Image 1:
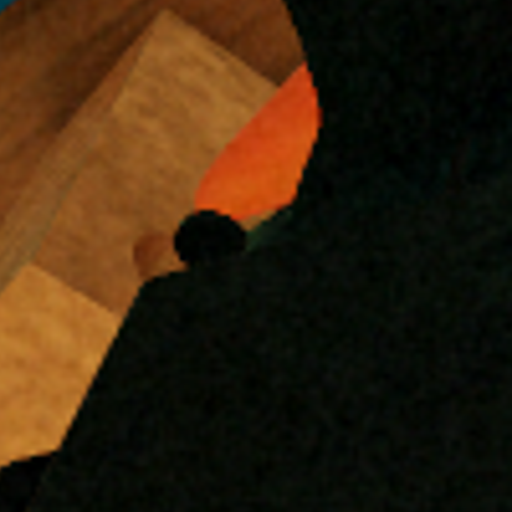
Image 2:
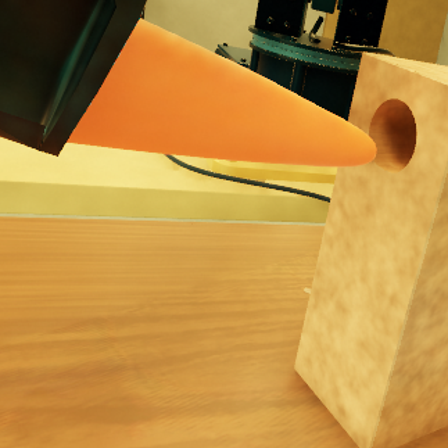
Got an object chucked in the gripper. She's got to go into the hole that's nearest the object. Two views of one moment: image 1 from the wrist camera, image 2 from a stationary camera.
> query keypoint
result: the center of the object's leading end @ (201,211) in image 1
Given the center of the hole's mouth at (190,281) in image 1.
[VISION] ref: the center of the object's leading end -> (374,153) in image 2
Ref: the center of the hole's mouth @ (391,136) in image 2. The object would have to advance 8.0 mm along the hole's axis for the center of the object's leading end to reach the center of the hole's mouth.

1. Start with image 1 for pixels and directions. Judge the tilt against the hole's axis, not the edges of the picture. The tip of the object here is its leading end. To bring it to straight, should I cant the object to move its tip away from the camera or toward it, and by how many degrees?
Tip toward the camera, 6°
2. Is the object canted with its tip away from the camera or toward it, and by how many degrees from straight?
Tip away from the camera, 6°
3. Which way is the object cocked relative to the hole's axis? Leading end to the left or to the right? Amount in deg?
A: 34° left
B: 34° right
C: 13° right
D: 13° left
D
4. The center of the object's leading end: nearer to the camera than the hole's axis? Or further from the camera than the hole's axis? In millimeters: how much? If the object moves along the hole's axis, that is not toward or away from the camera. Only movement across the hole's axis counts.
2.2 mm further
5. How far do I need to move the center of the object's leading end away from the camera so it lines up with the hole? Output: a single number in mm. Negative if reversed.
-2.2
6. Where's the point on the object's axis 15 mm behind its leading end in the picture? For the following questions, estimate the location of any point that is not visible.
(281,154)
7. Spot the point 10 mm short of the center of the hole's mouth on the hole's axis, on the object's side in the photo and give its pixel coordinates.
(234,229)
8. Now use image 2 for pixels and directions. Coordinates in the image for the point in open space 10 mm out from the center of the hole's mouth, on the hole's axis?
(359,134)
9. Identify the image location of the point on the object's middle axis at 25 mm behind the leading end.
(277,127)
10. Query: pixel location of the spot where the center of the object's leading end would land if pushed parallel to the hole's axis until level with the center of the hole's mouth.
(399,154)
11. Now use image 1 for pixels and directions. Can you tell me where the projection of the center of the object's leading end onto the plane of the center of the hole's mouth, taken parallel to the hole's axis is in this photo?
(167,252)
